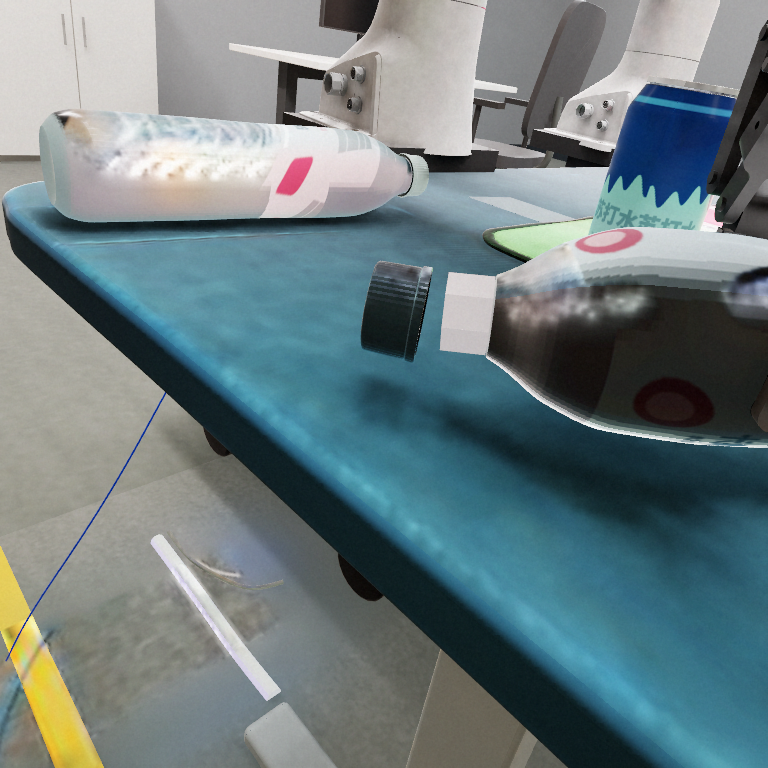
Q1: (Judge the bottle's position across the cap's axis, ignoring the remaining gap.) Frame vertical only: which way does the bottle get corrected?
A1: Toward the bottom

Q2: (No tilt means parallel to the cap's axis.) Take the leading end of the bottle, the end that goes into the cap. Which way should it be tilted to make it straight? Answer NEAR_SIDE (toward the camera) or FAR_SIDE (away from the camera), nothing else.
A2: NEAR_SIDE

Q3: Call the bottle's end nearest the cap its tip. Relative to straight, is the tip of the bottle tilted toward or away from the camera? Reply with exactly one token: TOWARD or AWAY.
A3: AWAY

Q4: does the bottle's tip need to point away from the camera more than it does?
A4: no

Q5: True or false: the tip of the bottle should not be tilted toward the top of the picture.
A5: False

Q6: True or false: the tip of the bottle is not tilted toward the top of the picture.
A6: True
